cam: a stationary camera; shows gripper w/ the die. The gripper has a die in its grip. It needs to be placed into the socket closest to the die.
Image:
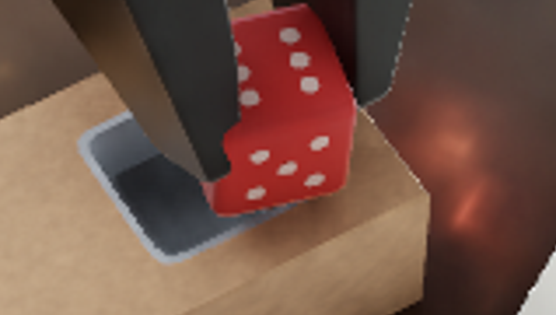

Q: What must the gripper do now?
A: Tilt the die's top 3 degrees to the left, pivoting on its leading end. Twist it 13 degrees anticlockwise, as seen from its top. Shift the die 6.4 mm to the left. Then push it straight in.
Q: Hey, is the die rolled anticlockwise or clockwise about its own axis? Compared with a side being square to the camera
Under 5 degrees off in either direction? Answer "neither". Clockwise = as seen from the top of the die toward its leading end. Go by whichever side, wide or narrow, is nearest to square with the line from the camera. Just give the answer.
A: Anticlockwise
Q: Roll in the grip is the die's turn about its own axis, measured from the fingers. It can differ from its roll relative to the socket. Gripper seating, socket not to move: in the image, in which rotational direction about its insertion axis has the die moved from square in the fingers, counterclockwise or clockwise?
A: Clockwise
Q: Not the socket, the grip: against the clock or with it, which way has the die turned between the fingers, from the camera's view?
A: with
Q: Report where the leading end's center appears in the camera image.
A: [260, 153]
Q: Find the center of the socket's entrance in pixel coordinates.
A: [195, 165]
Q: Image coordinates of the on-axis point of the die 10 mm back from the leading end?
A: [266, 92]
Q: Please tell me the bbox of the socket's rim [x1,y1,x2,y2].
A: [80, 72, 311, 261]
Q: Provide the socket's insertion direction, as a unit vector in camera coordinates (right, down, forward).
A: [0.02, 0.54, 0.84]
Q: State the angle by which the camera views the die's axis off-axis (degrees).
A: 36
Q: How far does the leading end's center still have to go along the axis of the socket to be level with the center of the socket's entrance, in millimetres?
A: 1.3 mm
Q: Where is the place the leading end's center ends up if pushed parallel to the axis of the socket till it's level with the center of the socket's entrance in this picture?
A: [259, 161]
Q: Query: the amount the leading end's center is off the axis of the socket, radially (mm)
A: 6.4
